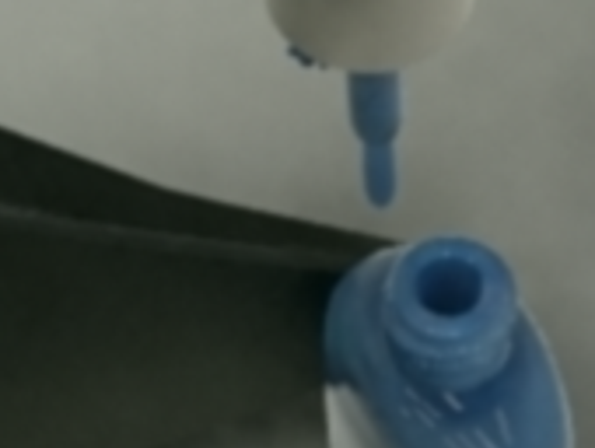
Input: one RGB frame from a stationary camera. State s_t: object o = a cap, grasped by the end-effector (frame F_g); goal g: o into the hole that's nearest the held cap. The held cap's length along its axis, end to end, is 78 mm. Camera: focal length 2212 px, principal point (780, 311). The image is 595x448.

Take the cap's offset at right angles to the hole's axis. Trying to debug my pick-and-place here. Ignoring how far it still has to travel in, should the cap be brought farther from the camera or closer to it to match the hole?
Closer

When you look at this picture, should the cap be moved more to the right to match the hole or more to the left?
right

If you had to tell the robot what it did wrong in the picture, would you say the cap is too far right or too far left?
I'd say it's too far left.

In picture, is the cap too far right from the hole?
No
